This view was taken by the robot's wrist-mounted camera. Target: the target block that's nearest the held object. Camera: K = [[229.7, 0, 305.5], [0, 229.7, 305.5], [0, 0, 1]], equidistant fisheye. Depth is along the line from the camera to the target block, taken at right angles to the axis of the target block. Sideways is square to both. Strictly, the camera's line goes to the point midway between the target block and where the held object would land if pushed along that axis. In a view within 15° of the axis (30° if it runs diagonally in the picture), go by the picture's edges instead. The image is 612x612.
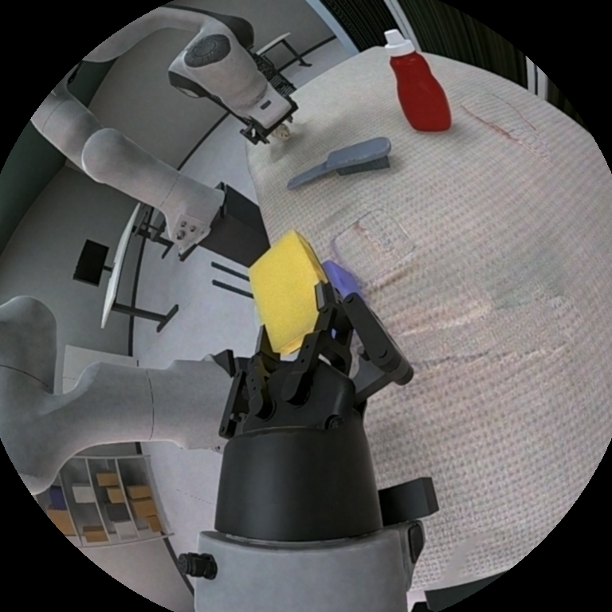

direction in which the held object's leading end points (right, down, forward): [0.58, 0.24, 0.78]
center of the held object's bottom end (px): [300, 295]
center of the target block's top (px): [313, 301]

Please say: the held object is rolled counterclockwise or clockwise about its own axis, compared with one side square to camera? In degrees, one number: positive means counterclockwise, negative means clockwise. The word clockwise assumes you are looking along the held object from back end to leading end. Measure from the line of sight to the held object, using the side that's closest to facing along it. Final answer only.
-36
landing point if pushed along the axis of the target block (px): [308, 299]
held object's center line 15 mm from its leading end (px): [291, 290]

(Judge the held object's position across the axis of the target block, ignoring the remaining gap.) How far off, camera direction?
6.1 mm too far from the camera.

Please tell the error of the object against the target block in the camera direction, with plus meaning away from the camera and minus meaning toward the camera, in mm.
+6.1 mm

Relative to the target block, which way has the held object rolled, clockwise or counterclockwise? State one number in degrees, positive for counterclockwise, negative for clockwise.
3
